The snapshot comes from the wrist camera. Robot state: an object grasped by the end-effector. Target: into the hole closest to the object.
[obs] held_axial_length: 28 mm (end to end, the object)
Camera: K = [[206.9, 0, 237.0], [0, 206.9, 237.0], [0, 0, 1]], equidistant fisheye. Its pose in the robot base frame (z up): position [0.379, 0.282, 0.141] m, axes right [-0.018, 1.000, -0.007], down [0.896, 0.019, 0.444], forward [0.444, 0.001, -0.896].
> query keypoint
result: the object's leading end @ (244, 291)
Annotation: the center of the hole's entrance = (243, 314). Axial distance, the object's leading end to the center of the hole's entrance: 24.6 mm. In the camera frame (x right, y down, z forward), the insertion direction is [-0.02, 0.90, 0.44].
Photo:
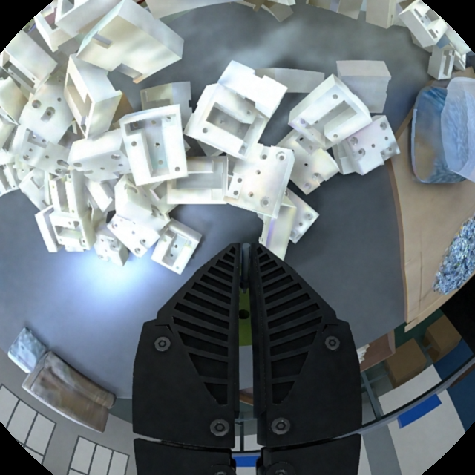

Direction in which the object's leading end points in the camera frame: [-0.02, 0.84, 0.54]
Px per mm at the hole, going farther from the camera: 1.2
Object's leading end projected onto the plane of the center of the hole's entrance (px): (242, 322)
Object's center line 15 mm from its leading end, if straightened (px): (245, 267)
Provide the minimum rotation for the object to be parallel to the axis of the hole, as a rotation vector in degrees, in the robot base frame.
[0, -6, 0]
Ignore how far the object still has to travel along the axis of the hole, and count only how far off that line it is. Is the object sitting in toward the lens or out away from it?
in
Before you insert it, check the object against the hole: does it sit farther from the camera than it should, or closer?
Closer
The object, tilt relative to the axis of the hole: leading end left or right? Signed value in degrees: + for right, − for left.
0
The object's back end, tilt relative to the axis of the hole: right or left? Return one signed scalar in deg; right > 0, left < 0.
0
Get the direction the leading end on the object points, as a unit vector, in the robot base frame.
[0.99, 0.00, -0.11]
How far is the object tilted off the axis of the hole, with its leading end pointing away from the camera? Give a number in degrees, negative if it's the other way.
6
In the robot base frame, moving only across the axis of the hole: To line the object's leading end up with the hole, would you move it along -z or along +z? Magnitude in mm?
6.9 mm -z
